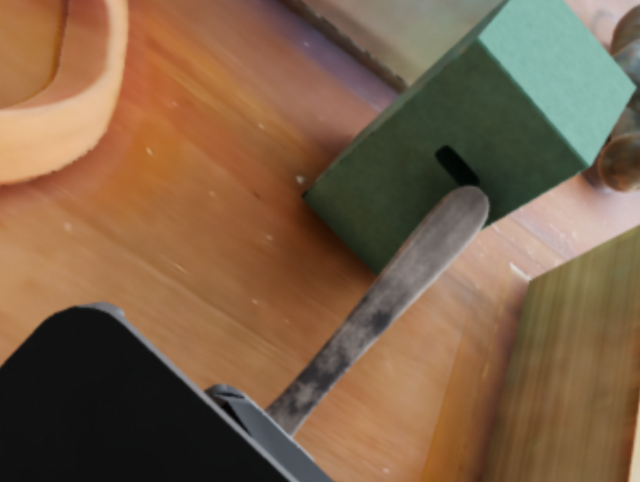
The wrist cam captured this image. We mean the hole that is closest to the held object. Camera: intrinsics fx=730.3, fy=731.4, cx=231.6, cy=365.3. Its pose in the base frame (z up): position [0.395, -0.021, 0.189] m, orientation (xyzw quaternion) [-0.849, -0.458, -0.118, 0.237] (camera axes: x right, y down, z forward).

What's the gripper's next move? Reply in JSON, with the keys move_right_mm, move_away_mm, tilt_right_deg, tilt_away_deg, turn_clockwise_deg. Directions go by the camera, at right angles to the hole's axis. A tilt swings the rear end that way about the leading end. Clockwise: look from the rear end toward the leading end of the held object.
{"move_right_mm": -9.1, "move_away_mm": -0.4, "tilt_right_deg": 5, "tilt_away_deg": -19, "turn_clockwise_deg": 1}
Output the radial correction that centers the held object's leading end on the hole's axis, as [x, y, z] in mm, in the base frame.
[-8.6, -2.3, -2.0]
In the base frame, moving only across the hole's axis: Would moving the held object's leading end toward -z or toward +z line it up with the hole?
-z
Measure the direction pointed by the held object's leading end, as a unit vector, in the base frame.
[-0.24, 0.91, 0.34]
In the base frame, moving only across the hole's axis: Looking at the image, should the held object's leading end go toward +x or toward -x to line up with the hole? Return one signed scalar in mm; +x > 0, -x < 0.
-8.6
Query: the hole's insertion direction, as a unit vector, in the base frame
[-0.26, 0.97, 0.00]
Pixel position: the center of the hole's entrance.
(457, 168)
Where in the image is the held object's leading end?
(479, 193)
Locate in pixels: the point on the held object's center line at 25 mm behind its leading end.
(424, 256)
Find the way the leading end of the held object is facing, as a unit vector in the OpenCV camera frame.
[0.66, -0.73, 0.18]
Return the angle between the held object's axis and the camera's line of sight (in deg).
58
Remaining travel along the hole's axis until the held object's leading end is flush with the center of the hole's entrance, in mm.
3.2 mm
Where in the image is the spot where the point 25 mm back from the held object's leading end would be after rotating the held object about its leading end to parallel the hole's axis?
(442, 246)
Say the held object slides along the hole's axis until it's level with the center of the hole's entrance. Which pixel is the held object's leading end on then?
(483, 187)
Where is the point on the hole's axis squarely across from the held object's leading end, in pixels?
(452, 174)
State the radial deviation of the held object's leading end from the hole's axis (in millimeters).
9.1
